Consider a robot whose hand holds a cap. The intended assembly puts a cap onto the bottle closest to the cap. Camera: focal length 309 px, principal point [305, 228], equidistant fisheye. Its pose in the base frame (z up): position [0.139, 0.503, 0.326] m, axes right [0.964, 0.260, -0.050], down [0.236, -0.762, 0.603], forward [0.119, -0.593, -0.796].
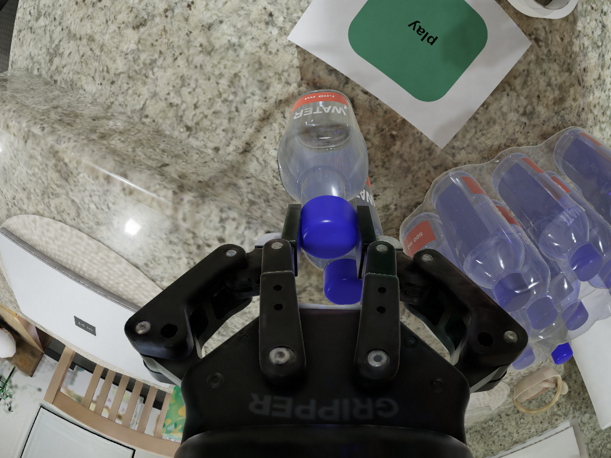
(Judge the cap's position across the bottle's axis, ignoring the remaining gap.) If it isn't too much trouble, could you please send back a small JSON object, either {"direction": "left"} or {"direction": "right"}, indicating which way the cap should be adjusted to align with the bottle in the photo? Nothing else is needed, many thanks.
{"direction": "left"}
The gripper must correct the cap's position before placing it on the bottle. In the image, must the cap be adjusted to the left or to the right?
To the left
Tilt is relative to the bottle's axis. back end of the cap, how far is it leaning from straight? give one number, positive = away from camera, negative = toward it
+6.3°
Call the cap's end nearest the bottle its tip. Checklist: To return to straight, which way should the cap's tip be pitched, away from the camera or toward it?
The tip should be pitched 6.3° away from the camera.
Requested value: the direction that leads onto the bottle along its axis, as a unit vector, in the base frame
[0.00, 0.00, -1.00]
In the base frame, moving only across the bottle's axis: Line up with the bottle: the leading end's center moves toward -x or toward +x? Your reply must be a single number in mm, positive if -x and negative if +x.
4.2
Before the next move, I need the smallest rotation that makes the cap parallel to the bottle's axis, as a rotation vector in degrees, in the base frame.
[-6, -1, 0]
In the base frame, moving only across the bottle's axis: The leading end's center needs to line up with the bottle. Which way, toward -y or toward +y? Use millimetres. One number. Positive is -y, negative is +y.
-4.8
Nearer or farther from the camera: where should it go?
nearer
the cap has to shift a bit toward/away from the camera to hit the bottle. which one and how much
toward, 5.9 mm
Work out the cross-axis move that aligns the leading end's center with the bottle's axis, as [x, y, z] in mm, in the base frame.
[-4.2, 4.8, 0.0]
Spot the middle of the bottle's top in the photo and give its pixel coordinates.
[323, 202]
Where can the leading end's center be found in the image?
[327, 217]
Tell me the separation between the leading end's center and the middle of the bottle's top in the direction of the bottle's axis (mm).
6.5 mm
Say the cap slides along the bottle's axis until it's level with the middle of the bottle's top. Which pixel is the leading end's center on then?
[327, 210]
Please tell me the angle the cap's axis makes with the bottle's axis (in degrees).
6.3°
